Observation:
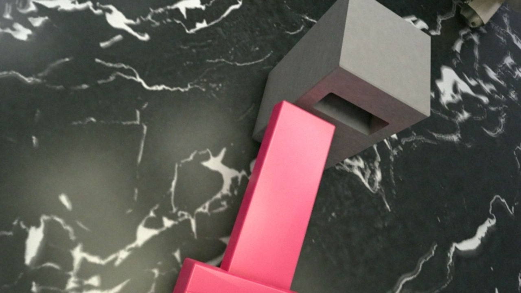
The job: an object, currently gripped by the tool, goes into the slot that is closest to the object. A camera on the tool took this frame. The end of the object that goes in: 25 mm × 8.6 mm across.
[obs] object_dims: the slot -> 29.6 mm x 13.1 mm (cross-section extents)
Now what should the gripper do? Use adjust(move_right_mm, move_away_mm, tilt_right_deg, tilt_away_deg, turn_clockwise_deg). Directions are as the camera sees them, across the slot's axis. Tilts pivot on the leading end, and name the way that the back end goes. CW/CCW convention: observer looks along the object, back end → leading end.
adjust(17.8, 2.3, 7, -12, -1)

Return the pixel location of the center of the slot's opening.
[350, 115]

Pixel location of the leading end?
[305, 115]

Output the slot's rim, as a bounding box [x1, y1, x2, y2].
[311, 91, 390, 136]

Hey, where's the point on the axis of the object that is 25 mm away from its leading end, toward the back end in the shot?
[287, 173]

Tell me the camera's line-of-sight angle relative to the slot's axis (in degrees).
54

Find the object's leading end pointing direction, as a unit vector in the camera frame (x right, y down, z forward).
[0.31, -0.91, 0.27]

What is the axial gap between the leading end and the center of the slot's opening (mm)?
4.8

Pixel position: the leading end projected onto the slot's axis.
[349, 124]

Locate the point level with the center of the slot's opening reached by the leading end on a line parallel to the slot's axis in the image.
[307, 105]

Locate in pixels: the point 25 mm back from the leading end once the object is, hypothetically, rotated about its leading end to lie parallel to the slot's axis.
[294, 170]
